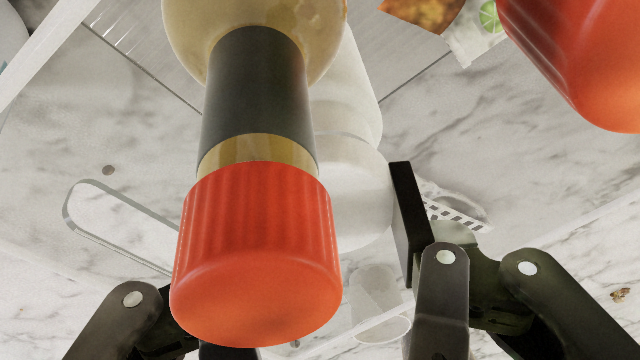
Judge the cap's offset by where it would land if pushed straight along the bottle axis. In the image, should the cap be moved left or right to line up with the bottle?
Right

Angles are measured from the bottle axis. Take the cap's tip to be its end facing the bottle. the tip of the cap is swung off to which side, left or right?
right

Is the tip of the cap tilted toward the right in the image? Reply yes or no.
yes

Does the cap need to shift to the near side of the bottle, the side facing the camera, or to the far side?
far

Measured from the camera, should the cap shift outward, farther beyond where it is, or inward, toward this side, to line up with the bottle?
Outward

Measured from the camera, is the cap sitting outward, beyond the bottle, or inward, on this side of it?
Inward
